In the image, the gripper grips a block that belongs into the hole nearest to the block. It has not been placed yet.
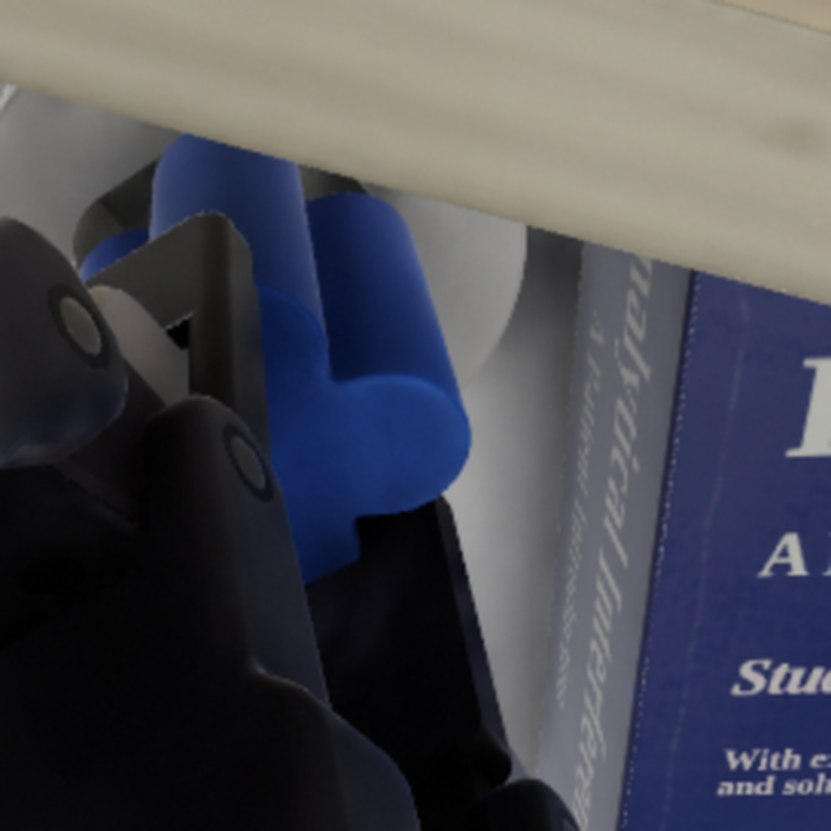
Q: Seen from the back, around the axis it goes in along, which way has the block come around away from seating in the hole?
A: Counterclockwise
